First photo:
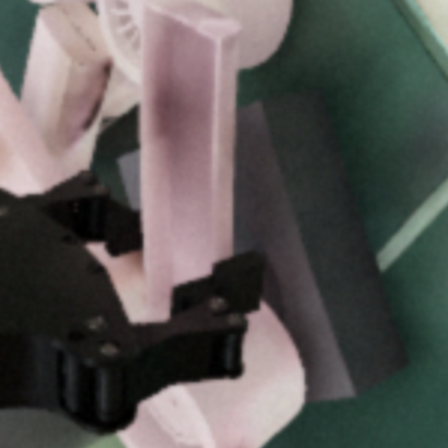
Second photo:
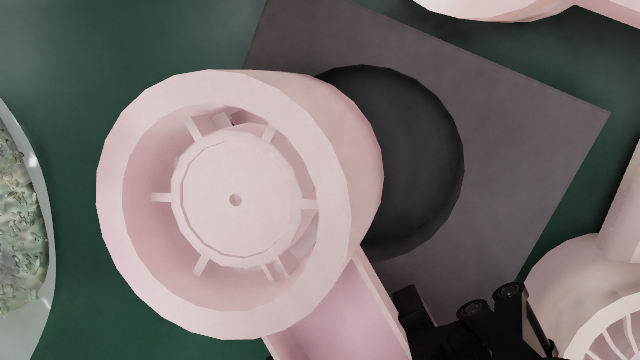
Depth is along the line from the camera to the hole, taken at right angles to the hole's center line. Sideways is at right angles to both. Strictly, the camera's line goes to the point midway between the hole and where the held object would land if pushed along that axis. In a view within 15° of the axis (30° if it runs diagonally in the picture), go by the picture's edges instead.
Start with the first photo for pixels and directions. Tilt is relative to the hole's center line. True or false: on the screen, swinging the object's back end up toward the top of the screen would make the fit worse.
False
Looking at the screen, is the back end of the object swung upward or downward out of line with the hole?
downward
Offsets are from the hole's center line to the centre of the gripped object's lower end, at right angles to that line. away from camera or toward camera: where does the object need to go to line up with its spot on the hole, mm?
away from camera, 5.8 mm
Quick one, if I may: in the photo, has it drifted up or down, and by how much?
Down, 21.5 mm
